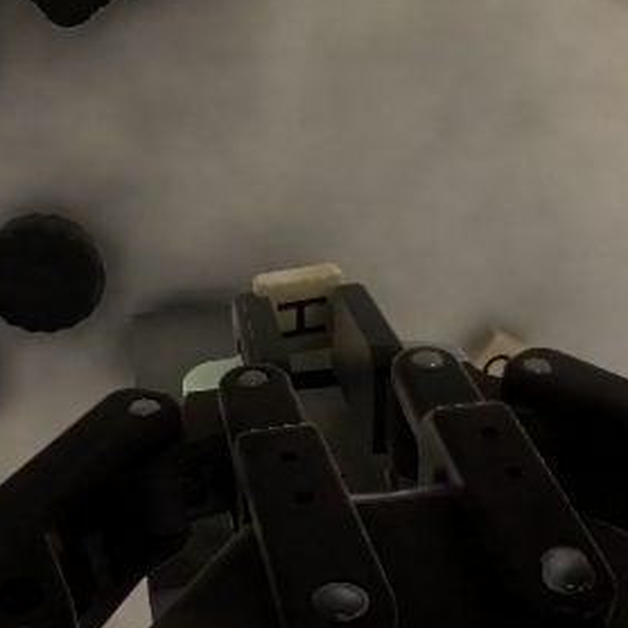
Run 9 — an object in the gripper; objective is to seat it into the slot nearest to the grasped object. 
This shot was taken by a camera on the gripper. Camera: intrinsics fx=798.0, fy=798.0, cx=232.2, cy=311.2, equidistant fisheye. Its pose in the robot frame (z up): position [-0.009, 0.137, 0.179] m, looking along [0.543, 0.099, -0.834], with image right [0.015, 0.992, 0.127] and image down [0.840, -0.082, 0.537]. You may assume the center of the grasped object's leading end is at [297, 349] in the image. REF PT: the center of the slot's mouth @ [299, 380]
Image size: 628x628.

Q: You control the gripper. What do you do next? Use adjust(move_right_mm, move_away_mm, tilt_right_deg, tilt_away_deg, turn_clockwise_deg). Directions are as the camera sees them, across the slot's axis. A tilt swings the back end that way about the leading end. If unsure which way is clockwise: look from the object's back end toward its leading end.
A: adjust(0.7, 1.7, 1, -3, 9)

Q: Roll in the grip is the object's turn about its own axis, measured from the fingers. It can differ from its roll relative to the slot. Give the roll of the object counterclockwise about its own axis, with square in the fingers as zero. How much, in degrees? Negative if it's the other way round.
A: 10

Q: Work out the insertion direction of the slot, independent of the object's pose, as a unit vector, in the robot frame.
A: [1.00, 0.00, 0.00]

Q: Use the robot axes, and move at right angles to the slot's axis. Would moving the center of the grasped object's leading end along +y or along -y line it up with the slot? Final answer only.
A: +y

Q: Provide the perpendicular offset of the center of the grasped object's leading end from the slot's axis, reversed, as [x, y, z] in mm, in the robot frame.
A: [0.0, 1.0, -1.5]
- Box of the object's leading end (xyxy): [253, 336, 341, 362]
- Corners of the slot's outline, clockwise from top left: [253, 376], [339, 368], [345, 384], [257, 393]
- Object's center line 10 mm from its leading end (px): [298, 310]
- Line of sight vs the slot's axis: 52°

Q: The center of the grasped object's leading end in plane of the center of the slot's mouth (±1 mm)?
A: No
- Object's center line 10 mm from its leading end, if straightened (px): [299, 312]
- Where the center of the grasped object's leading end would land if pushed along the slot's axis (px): [296, 385]
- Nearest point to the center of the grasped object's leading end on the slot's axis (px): [301, 345]
